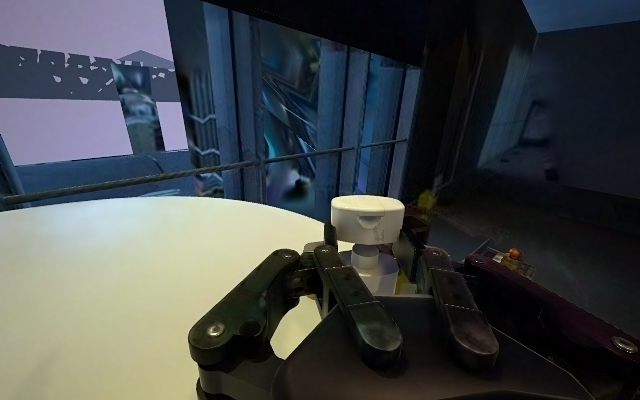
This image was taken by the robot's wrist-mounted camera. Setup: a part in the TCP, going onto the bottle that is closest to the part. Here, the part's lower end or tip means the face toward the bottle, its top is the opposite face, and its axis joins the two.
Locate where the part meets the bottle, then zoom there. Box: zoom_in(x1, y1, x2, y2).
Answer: zoom_in(310, 170, 430, 290)
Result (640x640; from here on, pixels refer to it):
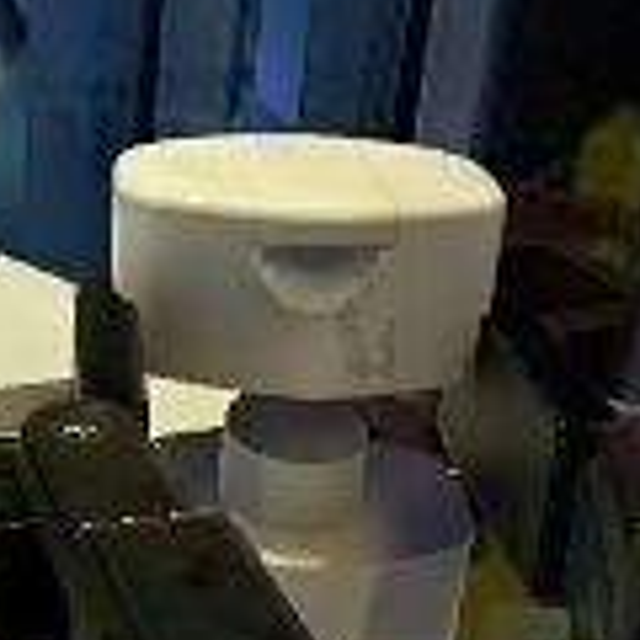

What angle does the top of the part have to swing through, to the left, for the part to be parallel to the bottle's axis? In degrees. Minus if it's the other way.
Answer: -1

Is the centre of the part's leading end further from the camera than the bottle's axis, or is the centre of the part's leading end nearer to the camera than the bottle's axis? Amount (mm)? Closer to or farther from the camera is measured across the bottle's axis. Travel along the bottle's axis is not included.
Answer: Further, 4 mm

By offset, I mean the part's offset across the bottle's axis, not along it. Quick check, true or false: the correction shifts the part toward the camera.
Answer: True

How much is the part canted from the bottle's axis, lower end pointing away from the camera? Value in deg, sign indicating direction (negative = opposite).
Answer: -3

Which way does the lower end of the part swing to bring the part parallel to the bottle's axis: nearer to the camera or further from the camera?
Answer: Further

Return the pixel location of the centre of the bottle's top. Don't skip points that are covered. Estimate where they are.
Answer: [296, 421]

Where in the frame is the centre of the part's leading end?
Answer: [291, 341]

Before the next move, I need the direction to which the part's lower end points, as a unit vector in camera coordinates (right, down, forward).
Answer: [-0.02, 0.95, 0.31]

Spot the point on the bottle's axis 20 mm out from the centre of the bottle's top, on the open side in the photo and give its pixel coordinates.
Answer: [311, 280]

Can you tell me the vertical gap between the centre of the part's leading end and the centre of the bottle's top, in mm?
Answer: 9 mm

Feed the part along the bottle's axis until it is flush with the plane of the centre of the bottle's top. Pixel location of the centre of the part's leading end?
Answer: [285, 403]

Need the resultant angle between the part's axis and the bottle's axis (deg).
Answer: 3 deg
